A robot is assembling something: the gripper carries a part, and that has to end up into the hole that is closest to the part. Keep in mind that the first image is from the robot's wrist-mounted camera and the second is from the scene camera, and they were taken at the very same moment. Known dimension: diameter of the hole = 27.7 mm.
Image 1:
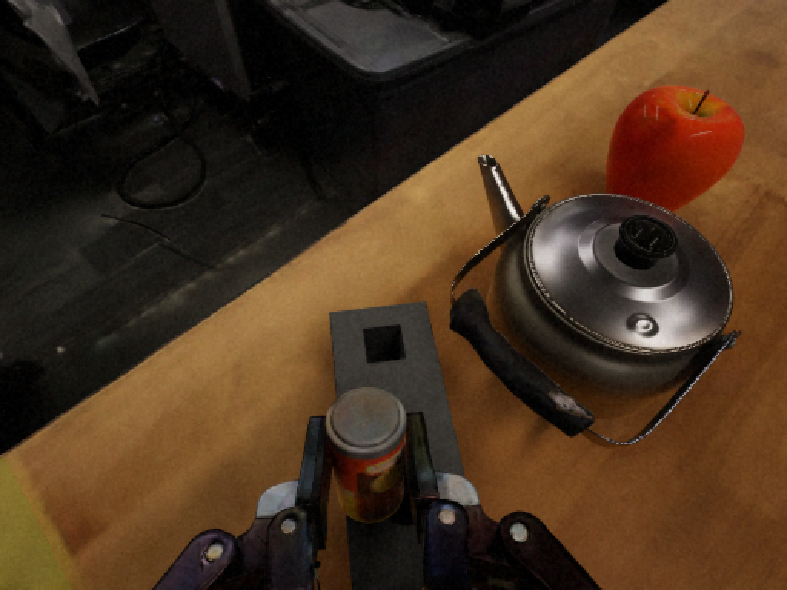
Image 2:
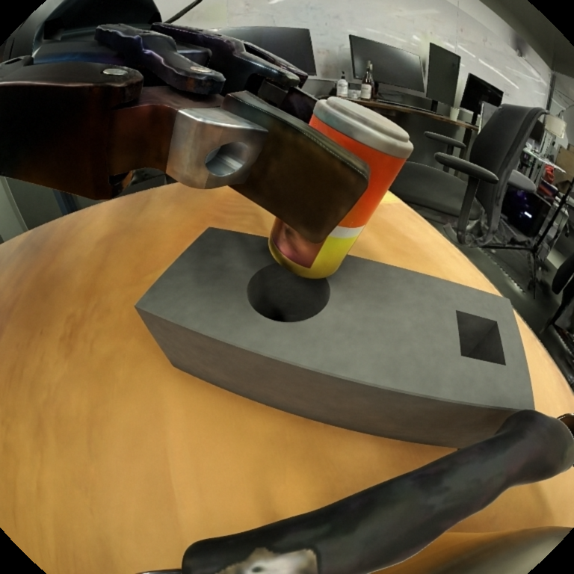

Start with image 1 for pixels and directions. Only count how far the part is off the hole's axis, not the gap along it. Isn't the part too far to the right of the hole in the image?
No

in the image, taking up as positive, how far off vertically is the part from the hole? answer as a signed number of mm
-1 mm

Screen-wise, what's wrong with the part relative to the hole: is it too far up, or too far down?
It's too far down on the screen.

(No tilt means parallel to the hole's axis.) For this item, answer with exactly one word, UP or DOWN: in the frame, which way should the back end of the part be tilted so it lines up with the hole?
DOWN

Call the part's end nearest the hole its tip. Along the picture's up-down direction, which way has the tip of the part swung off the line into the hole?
Downward

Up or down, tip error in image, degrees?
Down 18°
